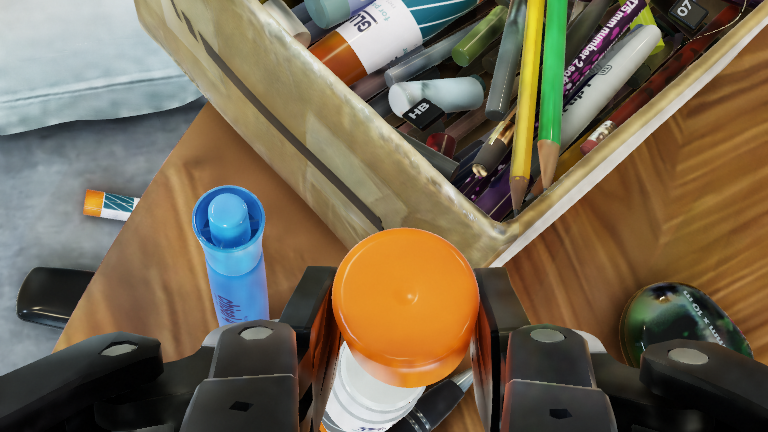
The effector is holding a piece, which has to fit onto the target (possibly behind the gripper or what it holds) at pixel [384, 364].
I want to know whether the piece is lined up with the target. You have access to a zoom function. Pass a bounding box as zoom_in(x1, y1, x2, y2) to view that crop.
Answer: zoom_in(290, 162, 560, 432)
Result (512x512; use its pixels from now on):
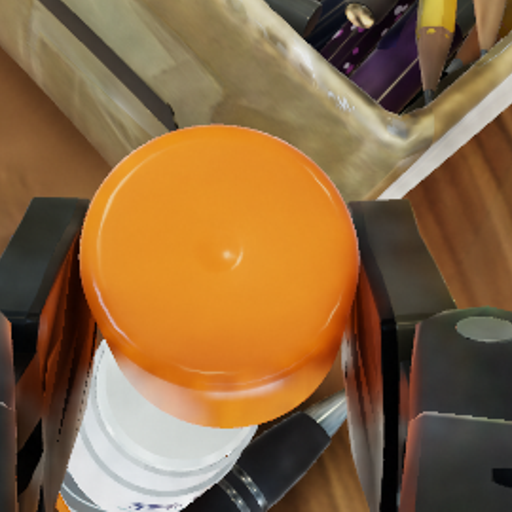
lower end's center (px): (223, 308)
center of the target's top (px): (179, 384)
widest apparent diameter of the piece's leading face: 242 px
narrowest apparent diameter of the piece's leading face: 231 px
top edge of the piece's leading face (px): (221, 192)
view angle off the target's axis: 14 deg
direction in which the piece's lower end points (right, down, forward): [0.03, 0.37, 0.93]
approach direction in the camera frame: [-0.15, 0.39, 0.91]
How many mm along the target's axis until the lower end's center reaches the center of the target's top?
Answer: Can't tell exactly from nearly end-on: roughly 24 to 43 mm. A side view would settle it.
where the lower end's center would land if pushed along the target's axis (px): (179, 367)
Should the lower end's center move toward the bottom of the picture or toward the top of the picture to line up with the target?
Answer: down
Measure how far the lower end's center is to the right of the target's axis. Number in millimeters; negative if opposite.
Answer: 0.0
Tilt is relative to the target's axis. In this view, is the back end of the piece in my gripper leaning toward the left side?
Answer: Yes
